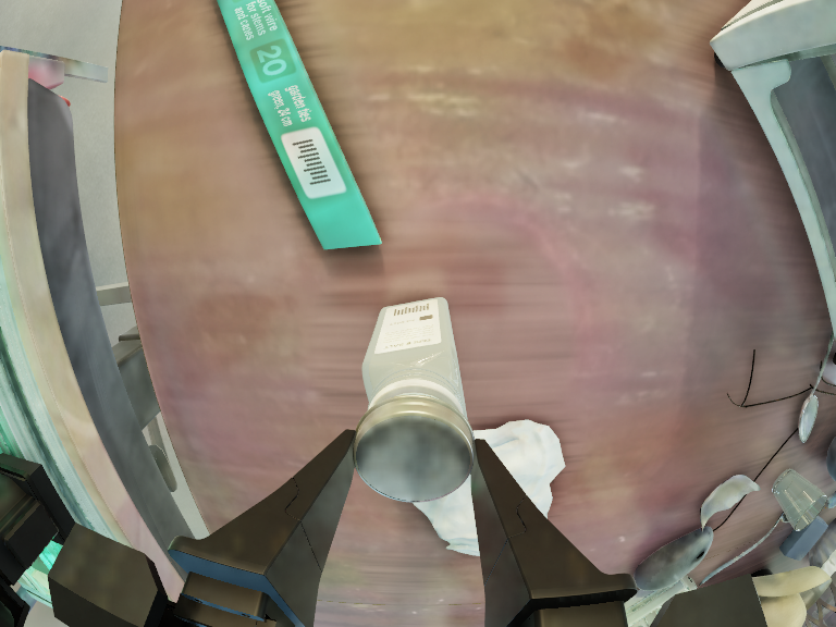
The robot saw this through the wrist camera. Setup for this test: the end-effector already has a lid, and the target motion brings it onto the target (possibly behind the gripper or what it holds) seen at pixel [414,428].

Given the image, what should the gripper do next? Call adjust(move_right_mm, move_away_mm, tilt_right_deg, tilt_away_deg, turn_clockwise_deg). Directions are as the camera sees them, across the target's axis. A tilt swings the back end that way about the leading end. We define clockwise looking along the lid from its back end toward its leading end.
adjust(-0.1, 0.0, 2, -1, 0)
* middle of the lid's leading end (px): [414, 444]
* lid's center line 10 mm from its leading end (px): [413, 461]
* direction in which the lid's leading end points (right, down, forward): [0.04, -0.33, 0.94]
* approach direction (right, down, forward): [0.01, -0.32, 0.95]
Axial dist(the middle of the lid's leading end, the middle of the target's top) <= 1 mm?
no
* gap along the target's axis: 10 mm
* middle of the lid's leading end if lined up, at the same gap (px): [414, 444]
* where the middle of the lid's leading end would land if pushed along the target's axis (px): [414, 429]
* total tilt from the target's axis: 2 degrees
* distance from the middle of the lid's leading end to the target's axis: 0 mm
